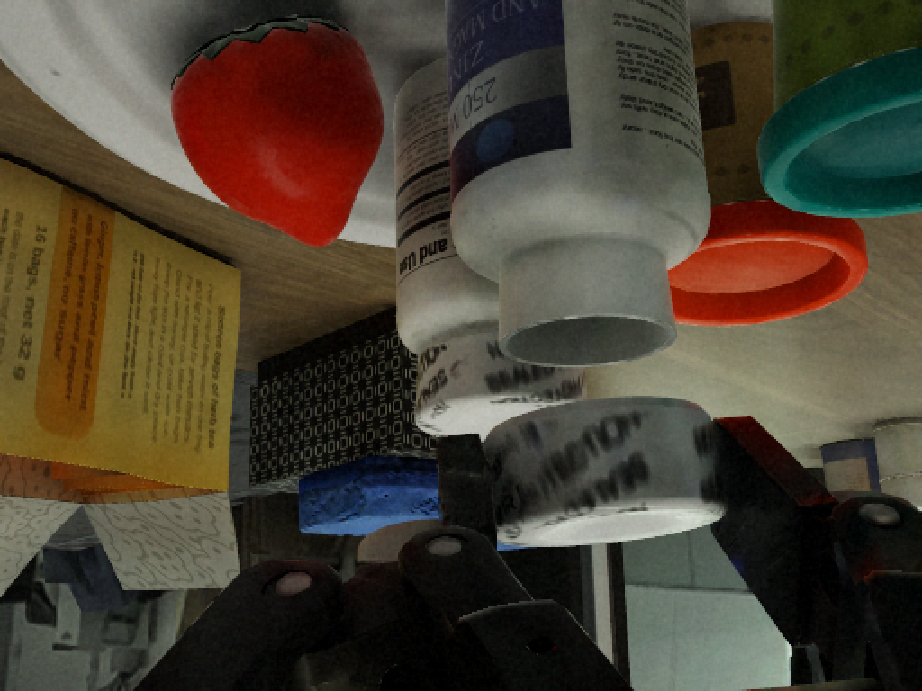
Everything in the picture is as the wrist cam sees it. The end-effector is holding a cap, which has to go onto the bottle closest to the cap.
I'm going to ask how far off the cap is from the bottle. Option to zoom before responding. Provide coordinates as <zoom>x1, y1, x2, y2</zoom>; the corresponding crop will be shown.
<zoom>450, 300, 820, 670</zoom>
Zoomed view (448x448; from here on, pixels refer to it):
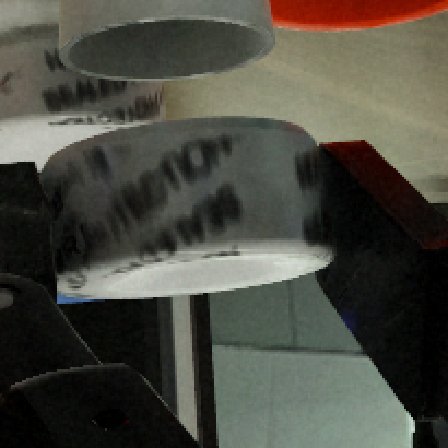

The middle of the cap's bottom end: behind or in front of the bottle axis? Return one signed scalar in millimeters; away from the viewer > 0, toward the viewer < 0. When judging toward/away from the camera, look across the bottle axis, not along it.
-0.3

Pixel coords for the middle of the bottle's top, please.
[165, 52]

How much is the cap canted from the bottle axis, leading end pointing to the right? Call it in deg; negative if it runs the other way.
-4

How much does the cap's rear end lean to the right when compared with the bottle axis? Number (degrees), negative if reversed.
+4

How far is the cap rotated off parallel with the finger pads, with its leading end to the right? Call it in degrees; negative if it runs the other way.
0

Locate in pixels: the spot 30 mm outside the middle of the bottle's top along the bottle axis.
[178, 262]

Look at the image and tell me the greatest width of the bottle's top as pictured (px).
216

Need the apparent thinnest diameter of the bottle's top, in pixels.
63

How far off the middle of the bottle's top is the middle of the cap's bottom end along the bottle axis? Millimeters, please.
14.6 mm

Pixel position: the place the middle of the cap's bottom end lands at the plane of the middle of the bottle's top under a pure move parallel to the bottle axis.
[169, 51]

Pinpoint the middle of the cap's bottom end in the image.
[175, 151]

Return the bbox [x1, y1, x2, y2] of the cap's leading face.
[40, 113, 313, 182]
